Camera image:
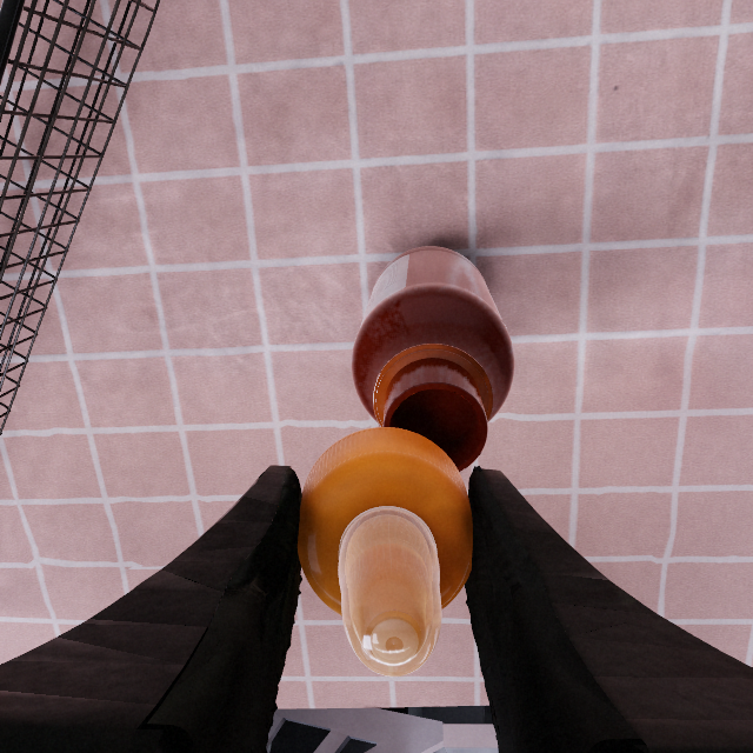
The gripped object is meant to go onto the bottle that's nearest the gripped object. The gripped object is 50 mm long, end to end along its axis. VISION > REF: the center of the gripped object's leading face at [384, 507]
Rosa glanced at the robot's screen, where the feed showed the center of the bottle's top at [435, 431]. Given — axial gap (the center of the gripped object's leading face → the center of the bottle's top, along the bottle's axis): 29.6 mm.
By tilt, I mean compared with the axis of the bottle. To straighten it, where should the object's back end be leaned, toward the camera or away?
It should be leaned away from the camera.
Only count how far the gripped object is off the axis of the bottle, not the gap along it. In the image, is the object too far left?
Yes
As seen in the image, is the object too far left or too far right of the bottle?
Too far left
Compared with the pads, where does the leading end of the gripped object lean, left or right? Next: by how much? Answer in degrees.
0°
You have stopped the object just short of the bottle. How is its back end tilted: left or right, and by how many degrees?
Right, 3°
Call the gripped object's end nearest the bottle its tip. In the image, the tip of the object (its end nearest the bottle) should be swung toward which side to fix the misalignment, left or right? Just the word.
right
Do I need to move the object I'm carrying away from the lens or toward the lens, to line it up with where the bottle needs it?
I need to move it toward the lens.
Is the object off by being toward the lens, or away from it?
Away from the lens, 3.0 mm.
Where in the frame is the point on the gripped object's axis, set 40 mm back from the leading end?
[385, 605]
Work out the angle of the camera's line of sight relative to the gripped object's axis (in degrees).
18°
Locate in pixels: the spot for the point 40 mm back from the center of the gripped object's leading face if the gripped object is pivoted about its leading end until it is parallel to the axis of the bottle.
[367, 666]
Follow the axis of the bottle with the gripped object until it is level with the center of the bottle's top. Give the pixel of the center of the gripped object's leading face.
[391, 441]
